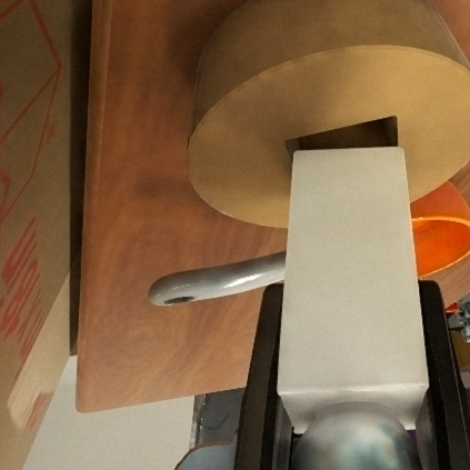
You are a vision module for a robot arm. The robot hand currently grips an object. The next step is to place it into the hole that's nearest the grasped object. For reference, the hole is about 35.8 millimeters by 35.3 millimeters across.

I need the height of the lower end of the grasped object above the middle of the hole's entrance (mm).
6.4
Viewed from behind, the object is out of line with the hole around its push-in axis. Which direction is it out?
Clockwise
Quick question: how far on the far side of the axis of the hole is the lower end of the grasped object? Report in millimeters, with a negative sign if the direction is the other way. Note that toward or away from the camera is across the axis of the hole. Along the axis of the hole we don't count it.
3.9
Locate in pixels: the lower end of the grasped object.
(350, 182)
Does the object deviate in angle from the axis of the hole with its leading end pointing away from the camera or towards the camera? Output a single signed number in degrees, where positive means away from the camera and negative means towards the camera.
9
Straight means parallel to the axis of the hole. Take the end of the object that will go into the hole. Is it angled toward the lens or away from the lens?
Away from the lens
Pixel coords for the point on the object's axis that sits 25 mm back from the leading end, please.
(351, 258)
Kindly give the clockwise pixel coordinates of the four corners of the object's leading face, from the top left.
(293, 149), (403, 144), (399, 210), (304, 214)
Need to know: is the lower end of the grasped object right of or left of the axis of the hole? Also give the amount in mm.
0.6 mm left
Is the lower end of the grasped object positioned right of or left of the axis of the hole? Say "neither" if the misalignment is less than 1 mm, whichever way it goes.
neither
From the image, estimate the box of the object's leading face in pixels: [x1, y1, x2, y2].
[293, 144, 403, 214]
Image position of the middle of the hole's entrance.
(347, 158)
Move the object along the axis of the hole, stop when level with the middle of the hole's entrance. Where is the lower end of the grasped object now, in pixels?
(346, 165)
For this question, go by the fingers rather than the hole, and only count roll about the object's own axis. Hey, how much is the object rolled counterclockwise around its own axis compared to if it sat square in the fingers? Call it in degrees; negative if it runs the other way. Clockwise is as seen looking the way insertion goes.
2
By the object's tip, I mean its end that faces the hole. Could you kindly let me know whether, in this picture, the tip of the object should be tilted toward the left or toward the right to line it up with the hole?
The tip should be tilted toward the left.
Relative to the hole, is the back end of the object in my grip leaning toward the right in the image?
No
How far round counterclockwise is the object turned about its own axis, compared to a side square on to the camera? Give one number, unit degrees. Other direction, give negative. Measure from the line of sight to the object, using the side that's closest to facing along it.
1
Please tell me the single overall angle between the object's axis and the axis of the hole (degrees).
13
